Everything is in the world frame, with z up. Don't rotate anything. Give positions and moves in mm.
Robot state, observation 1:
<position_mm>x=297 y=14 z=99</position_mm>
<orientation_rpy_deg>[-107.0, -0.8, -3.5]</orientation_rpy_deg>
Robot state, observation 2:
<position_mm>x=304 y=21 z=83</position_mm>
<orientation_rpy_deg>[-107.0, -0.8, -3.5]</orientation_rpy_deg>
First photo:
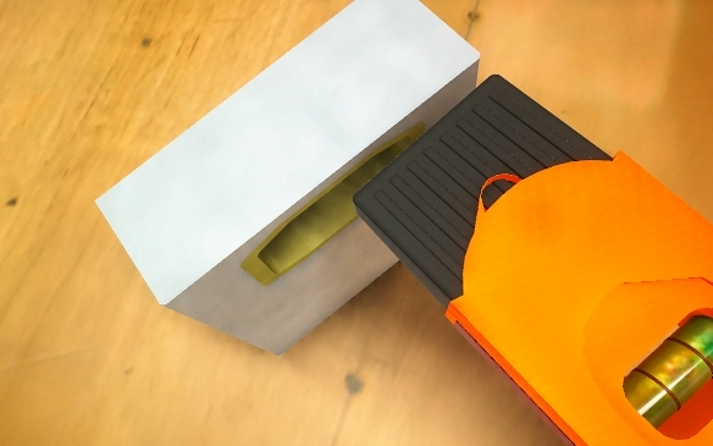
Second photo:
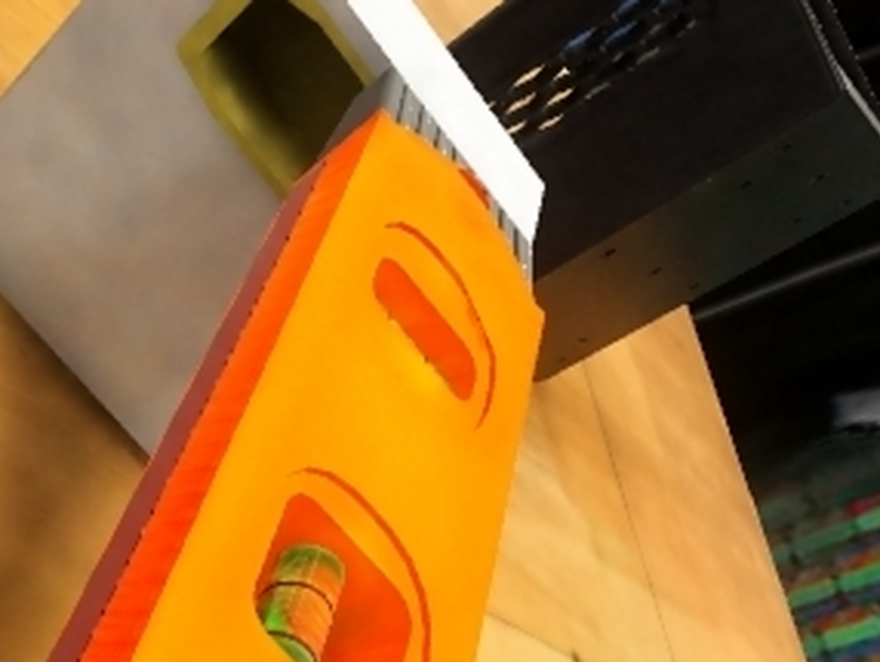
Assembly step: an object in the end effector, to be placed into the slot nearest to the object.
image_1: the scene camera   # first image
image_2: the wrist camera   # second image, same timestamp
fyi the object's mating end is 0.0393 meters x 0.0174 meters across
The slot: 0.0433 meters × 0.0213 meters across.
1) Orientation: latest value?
[-107.0, -0.8, -3.5]
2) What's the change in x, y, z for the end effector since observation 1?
x=7 y=7 z=-16
